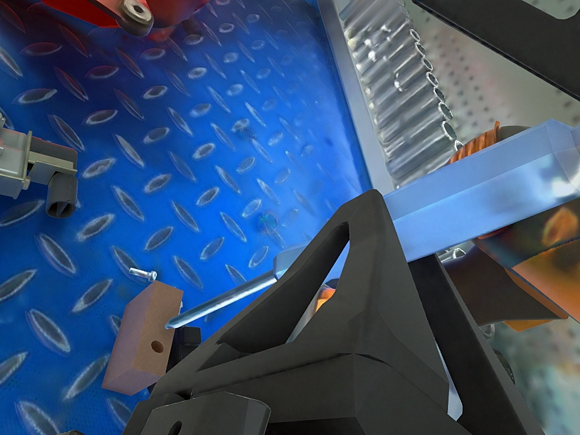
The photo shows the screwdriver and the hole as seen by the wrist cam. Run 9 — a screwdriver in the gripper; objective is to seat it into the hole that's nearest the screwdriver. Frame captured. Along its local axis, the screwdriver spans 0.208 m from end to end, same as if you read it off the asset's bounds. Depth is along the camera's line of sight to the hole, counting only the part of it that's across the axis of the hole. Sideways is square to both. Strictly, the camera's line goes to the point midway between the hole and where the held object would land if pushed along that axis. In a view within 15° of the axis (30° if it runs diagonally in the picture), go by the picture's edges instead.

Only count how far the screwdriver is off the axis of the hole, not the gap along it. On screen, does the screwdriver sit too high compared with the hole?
Yes
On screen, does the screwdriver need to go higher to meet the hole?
No
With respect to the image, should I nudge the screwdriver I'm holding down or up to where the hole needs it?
down
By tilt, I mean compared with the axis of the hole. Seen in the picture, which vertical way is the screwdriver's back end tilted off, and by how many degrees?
Down, 6°
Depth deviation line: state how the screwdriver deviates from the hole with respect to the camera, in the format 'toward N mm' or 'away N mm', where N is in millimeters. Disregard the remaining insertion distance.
away 5.0 mm
